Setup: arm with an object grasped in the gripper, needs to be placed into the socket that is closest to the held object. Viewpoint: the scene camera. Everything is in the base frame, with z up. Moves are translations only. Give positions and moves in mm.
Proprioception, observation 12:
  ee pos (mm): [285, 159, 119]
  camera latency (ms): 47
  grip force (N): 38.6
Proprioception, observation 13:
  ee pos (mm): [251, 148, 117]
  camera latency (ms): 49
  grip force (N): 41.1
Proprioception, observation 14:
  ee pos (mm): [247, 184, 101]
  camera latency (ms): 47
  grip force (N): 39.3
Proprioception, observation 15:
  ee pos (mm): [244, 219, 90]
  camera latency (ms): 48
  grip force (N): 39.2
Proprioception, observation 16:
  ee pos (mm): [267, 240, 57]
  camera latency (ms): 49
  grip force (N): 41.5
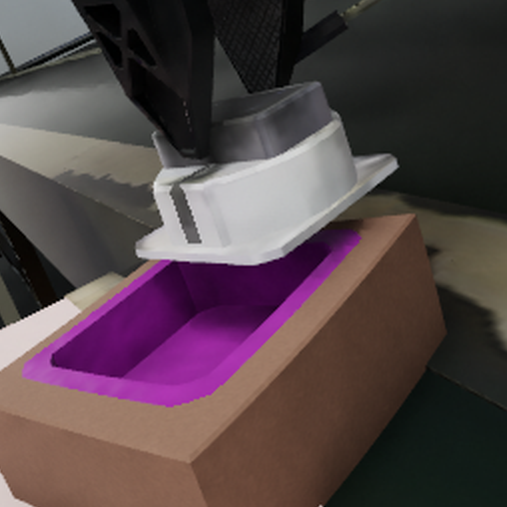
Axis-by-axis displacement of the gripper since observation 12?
[-18, 81, -62]

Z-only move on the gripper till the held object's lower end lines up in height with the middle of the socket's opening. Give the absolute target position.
[267, 240, 51]

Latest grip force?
41.5 N
